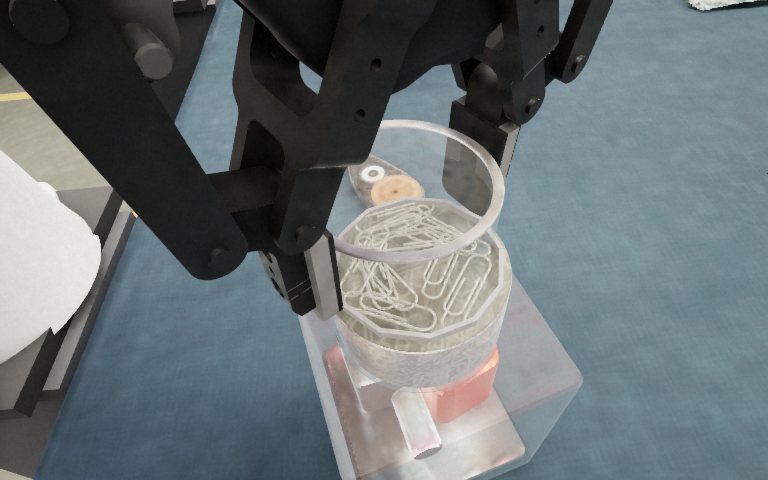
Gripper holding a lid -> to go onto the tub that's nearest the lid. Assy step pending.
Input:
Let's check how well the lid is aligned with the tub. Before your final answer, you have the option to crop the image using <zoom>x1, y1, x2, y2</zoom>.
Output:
<zoom>250, 100, 600, 450</zoom>
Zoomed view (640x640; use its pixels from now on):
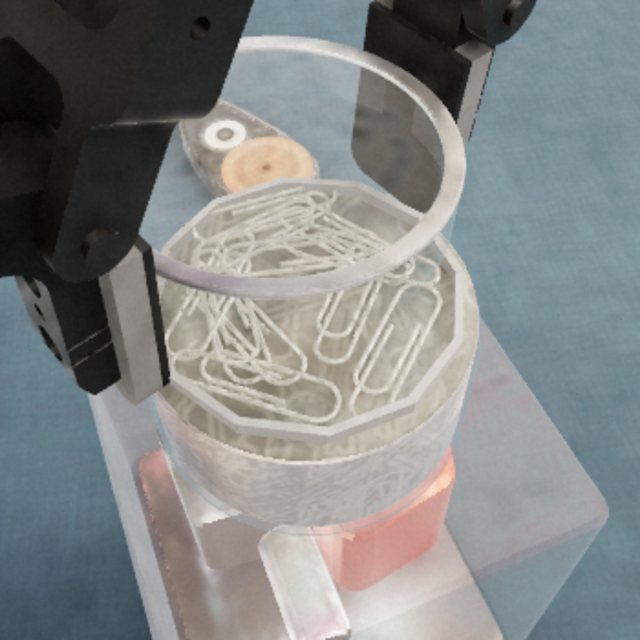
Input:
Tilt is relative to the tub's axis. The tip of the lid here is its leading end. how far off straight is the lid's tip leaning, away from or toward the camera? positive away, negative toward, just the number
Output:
-2°
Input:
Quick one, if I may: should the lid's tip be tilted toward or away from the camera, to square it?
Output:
Away
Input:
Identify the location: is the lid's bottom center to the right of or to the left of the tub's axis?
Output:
left
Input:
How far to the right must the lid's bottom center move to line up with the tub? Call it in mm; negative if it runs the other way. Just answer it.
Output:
4.7
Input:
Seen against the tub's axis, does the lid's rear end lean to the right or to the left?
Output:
right
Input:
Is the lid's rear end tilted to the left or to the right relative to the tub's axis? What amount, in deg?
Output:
right, 3°
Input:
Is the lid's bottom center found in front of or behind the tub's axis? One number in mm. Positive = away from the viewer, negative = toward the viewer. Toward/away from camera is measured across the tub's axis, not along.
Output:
12.1
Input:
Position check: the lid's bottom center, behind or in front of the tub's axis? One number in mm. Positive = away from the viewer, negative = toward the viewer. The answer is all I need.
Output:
12.1
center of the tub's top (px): (303, 289)
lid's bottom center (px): (270, 198)
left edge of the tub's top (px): (144, 298)
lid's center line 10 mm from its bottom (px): (270, 154)
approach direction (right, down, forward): [0.08, 0.63, 0.77]
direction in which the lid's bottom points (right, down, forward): [0.03, 0.66, 0.75]
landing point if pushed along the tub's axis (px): (273, 237)
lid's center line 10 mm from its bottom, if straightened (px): (267, 155)
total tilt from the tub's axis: 4°
